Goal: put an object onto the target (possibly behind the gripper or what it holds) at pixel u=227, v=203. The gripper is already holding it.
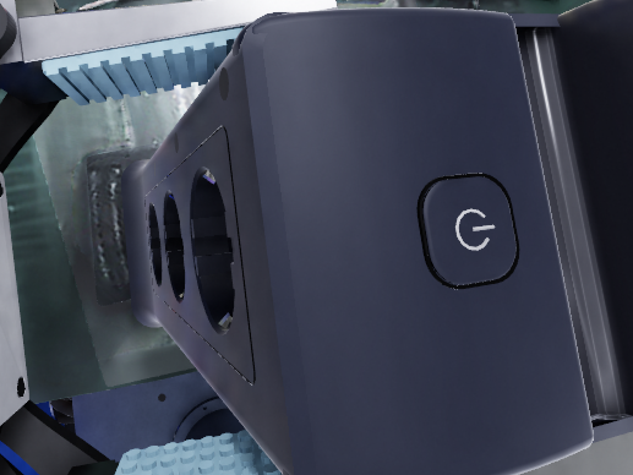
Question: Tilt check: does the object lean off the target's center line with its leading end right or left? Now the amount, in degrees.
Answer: 9° left
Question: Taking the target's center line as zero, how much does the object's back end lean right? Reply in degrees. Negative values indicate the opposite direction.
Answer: +9
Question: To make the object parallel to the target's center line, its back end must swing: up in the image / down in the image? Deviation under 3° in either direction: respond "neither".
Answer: neither
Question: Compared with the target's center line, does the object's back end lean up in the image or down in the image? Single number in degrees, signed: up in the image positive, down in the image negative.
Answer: 0
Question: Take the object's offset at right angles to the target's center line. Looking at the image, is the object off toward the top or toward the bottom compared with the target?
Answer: It's off toward the bottom of the image.
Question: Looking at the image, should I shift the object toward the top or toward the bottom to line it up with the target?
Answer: Shift it toward the top of the image.
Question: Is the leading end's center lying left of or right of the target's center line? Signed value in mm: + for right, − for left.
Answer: -12.6
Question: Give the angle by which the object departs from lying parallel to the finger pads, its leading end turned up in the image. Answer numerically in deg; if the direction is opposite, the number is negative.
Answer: +1
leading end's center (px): x=211, y=234
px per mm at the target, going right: 1.5
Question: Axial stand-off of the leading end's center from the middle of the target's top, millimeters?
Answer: Hard to tell when looking along the axis: probably 18 to 50 mm. A side view would settle it.
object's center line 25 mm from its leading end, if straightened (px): x=215, y=234
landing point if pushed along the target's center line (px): x=209, y=234
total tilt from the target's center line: 9°
